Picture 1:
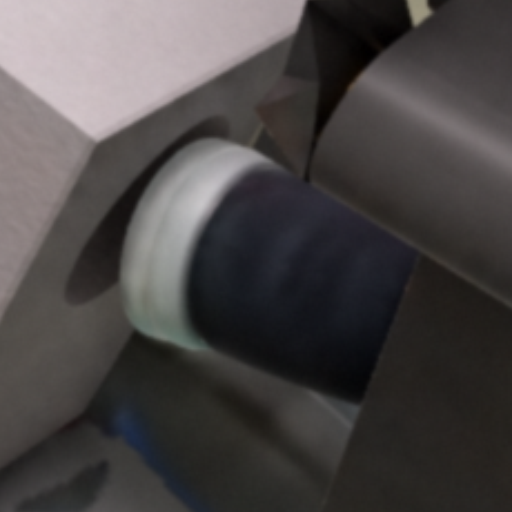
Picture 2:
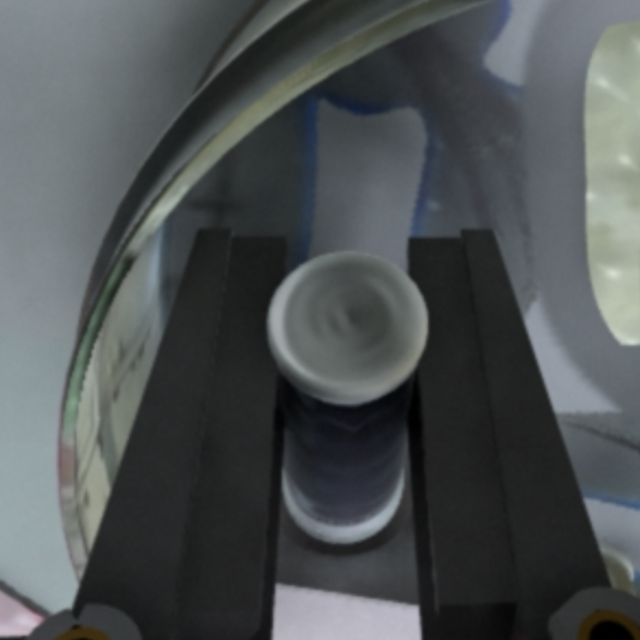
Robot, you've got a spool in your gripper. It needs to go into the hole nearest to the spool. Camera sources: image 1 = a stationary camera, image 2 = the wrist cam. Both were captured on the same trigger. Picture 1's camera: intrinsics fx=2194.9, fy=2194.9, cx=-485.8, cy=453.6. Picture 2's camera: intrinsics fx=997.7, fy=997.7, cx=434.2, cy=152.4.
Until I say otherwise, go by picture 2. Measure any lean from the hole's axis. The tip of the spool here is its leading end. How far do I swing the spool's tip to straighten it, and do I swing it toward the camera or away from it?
26°, toward the camera
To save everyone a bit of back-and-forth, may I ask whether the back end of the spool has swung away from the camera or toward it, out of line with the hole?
Toward
